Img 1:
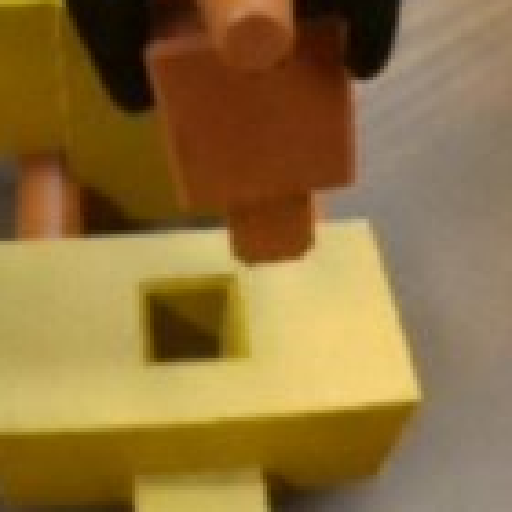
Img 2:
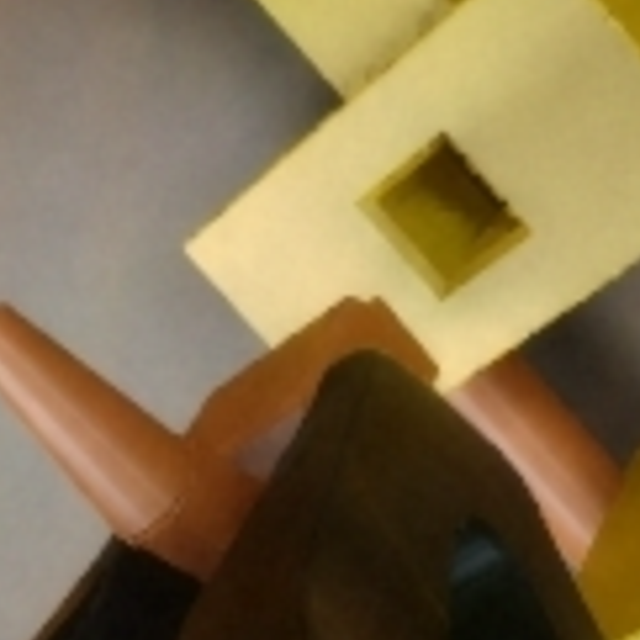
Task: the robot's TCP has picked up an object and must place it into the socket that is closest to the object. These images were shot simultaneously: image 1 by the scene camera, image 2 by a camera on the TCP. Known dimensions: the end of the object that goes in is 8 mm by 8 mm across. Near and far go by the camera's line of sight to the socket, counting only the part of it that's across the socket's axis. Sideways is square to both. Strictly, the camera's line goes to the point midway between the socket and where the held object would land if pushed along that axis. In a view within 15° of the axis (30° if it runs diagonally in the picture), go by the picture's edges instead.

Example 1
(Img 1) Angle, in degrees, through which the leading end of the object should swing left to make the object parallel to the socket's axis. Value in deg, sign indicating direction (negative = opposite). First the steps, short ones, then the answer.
Leading end at x=271, y=243
20 mm back along its center line: x=251, y=84
If it were straight, that would be at x=296, y=90
The difference has a component of 45.9 px left
At about 11.83 px/mm, that's 45.9 / 11.83 = 3.9 mm
Its rear end leans asin(3.9 / 20) = 11° that way, so its leading end points right
Answer: 11
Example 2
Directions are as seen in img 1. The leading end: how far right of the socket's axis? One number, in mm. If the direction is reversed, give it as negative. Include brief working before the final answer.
Leading end at x=271, y=243, socket at x=192, y=318
Gap along the axis ≈ 6.4 mm
Pushed straight in, it lands at x=264, y=281
Its miss has a component of 66.8 px right
Scale that way ≈ 9.49 px/mm
Offset = 66.8 / 9.49 = 7.0 mm
Answer: 7.0
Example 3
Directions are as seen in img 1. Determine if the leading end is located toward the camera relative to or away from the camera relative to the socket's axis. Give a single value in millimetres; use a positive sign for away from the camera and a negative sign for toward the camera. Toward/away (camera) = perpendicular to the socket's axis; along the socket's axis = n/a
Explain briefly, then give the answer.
Img 1: leading end at x=271, y=243, socket at x=192, y=318
Img 2: leading end at x=378, y=343, socket at x=442, y=217
Let g be the gap along the axis, d the offset away from img 1's camera, and s the offset to the right in img 1
s ≈ 7.0 mm
In img 1 it looks 8.1 mm out along the axis: 0.56 g + 0.83 d - 0.06 s = 8.1
In img 2 it looks 2.6 mm across the axis (right is positive): 0.91 d - 0.41 s = 2.6
Solving: g = 6.3 mm, d = 6.0 mm
Answer: 6.0
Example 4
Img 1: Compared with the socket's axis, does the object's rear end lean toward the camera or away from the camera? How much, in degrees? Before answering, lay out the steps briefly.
If it were straight, the object would be seen about 40° from end-on
It's seen about 42° from end-on
Its rear end leans 42 - 40 = 2° away from the camera, so its leading end points toward the camera
Answer: Away, 2 deg
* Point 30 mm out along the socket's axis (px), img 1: x=207, y=93
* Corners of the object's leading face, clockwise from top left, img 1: x=236, y=224, x=300, y=215, x=309, y=263, x=241, y=273
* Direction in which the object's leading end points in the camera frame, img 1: [0.22, 0.72, 0.66]
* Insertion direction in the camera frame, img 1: [0.04, 0.69, 0.72]
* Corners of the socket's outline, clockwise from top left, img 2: x=363, y=204, x=443, y=139, x=524, y=231, x=441, y=292
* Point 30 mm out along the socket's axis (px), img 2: x=289, y=399
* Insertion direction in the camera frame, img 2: [0.39, -0.43, 0.82]
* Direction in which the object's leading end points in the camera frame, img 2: [0.21, -0.38, 0.90]
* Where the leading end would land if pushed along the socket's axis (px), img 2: x=407, y=307
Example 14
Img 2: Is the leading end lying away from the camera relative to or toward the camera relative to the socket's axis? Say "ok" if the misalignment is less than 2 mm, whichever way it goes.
Away
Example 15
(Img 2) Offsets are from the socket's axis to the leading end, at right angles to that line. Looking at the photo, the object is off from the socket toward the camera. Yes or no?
No
